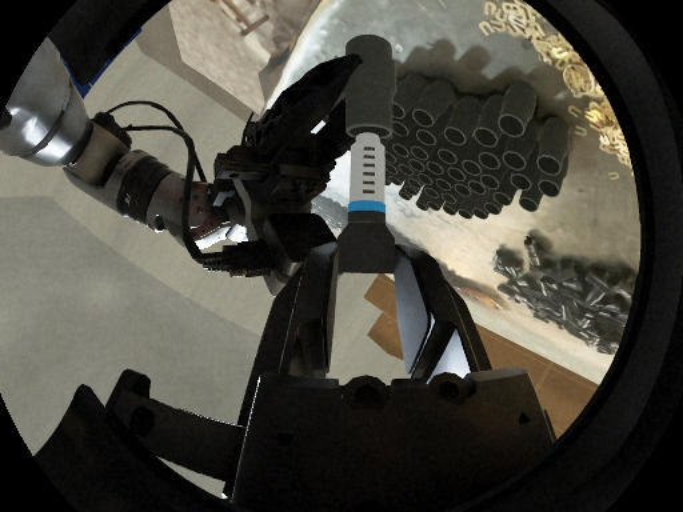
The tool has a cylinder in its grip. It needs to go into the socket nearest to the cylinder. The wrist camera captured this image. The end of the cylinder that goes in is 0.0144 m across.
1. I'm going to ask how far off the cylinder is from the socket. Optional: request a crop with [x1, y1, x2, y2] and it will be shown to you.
[290, 60, 470, 240]
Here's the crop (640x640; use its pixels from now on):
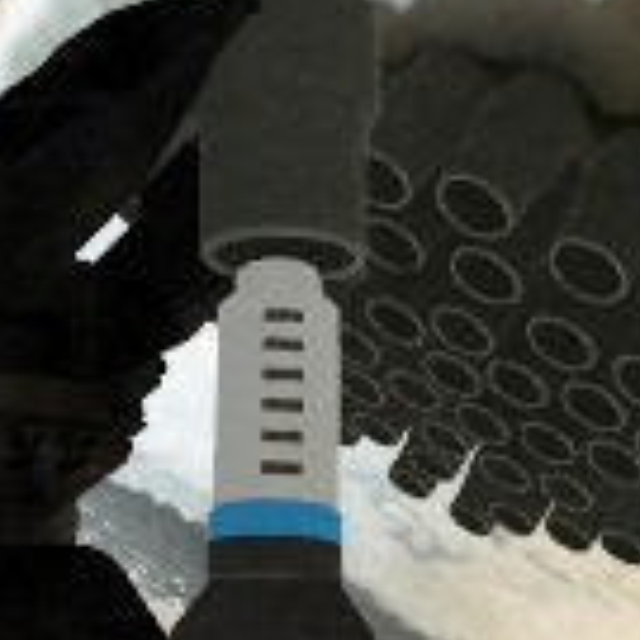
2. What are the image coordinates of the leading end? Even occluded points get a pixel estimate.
(278, 276)
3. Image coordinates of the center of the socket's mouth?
(283, 260)
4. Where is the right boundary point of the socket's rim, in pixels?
(356, 262)
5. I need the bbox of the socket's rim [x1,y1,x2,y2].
[210, 235, 356, 281]
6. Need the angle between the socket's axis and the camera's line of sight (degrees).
70.6°
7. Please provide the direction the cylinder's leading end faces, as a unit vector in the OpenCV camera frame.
[0.03, -1.00, -0.01]
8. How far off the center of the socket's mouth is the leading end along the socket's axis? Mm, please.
3.4 mm
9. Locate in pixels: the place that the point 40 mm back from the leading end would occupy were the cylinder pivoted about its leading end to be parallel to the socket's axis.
(273, 599)
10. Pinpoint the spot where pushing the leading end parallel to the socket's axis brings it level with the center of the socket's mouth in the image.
(278, 251)
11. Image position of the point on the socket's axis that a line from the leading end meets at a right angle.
(283, 284)
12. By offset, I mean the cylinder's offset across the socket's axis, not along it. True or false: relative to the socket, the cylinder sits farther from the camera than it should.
False
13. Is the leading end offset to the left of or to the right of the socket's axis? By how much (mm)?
Left, 0.6 mm
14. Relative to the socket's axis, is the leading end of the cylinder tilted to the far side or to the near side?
Far side
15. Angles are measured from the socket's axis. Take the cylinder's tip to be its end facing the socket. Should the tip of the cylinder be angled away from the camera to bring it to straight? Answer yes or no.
no
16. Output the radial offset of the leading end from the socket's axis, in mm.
3.5 mm
